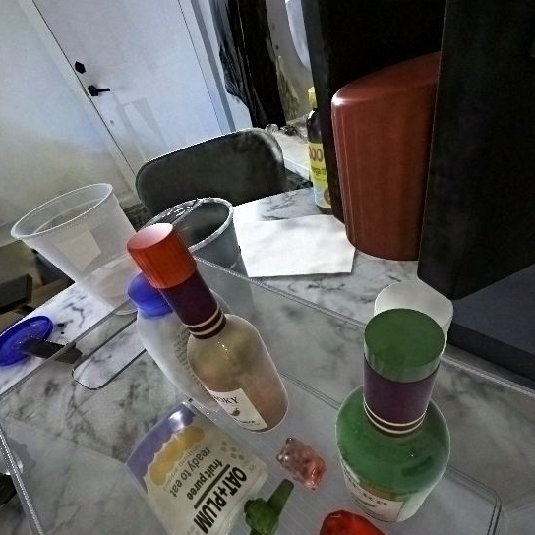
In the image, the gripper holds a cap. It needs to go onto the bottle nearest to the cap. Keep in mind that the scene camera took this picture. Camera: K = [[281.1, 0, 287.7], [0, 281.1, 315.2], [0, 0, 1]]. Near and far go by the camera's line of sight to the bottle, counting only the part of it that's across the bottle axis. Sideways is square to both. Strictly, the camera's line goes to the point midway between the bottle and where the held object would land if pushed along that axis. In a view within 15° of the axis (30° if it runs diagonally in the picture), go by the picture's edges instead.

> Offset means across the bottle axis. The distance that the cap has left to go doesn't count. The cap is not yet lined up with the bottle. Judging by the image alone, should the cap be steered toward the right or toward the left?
Toward the right
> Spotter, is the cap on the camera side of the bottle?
Yes
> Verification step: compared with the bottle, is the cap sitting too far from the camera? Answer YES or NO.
NO
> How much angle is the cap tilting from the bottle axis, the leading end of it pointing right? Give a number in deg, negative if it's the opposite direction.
3
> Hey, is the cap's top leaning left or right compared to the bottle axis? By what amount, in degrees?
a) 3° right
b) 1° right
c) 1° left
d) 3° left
d
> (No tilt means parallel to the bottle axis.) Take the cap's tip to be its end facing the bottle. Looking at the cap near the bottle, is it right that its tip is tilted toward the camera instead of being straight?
Yes
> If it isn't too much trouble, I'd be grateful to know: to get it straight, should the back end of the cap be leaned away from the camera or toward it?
Toward
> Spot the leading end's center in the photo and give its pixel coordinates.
(412,222)
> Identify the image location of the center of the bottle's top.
(402,335)
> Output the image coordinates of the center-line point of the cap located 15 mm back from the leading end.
(418,128)
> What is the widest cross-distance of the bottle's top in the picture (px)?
81
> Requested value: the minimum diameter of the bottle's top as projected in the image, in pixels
59
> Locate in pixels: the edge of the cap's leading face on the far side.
(417,192)
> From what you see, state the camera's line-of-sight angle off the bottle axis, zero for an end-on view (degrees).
38
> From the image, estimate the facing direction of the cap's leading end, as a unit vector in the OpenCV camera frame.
[0.25, 0.68, 0.69]
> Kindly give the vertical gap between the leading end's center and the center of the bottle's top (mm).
36
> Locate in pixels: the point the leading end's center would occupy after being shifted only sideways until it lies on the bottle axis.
(419,217)
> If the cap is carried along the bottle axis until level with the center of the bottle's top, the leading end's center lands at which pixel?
(398,339)
